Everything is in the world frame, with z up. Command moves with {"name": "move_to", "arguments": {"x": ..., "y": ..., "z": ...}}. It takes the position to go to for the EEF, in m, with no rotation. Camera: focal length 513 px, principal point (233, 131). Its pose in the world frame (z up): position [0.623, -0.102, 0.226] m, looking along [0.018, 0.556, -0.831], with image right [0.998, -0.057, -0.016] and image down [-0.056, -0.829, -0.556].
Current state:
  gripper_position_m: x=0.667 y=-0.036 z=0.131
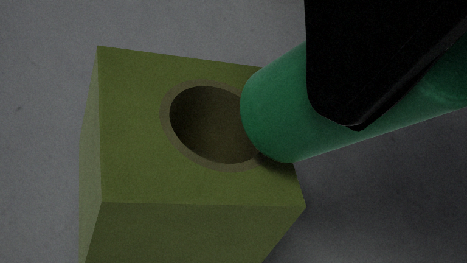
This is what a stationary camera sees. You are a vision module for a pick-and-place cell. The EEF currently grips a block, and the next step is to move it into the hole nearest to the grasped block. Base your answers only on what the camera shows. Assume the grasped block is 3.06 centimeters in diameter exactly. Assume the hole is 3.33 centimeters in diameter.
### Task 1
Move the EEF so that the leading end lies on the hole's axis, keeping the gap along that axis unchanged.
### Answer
{"name": "move_to", "arguments": {"x": 0.653, "y": -0.030, "z": 0.136}}
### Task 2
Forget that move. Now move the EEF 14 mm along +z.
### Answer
{"name": "move_to", "arguments": {"x": 0.667, "y": -0.036, "z": 0.145}}
